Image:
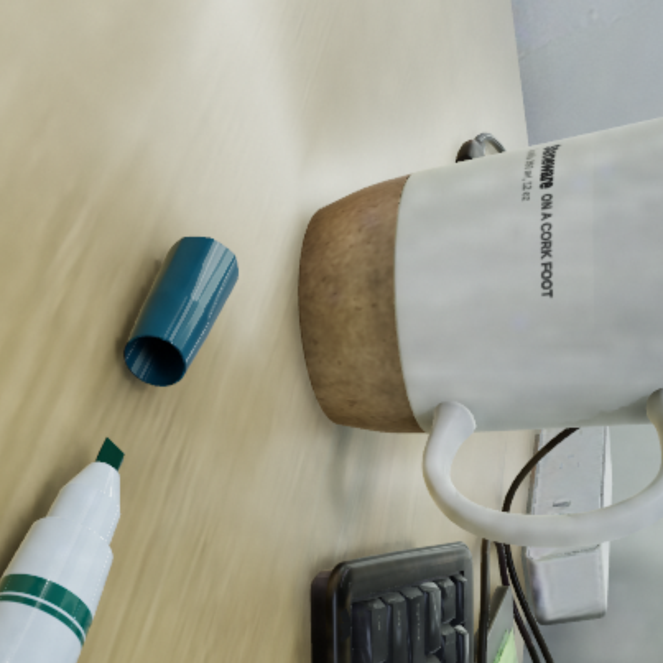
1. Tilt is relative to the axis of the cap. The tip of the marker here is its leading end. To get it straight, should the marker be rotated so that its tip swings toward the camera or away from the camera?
Away from the camera

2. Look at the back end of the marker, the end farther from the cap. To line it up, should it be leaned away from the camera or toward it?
Toward it

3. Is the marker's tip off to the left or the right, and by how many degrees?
The left, 2°

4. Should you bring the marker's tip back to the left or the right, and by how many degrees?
The right, 2°
